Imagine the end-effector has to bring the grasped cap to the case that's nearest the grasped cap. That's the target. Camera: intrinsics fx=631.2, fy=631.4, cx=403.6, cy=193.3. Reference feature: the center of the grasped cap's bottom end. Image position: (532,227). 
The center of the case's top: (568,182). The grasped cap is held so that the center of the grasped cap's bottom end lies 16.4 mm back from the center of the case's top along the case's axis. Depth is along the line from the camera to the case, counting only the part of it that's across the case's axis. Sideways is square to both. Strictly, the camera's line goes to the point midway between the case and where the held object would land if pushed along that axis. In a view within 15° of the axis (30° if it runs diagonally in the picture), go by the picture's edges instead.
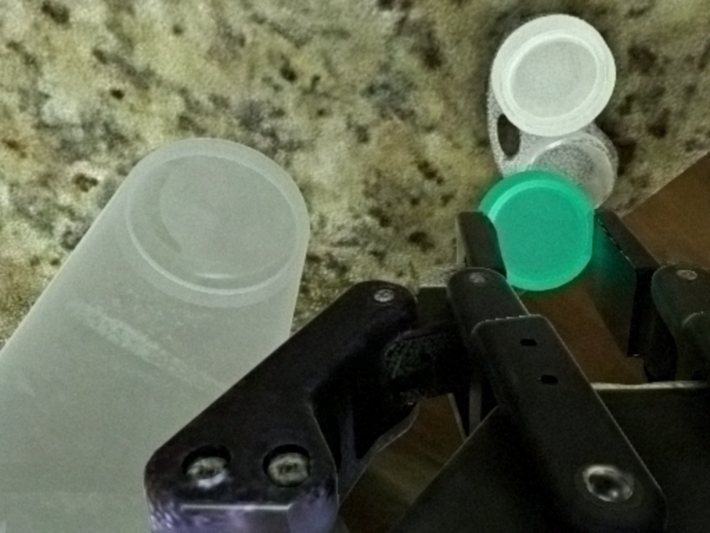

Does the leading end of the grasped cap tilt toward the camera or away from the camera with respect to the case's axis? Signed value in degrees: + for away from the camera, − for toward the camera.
22

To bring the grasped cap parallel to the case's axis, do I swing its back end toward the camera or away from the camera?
away

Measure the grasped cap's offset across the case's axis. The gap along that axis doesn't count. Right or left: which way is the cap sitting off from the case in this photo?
left

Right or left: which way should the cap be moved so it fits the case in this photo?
right

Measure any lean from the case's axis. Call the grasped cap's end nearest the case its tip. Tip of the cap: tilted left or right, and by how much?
Left by 9°

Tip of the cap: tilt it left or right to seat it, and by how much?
Right by 9°

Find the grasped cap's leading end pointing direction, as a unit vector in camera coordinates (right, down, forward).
[-0.01, -0.14, 0.99]

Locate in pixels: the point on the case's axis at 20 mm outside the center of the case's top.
(586,221)

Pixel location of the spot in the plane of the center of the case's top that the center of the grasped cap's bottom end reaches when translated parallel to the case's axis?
(521,195)

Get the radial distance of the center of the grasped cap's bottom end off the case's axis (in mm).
13.6 mm
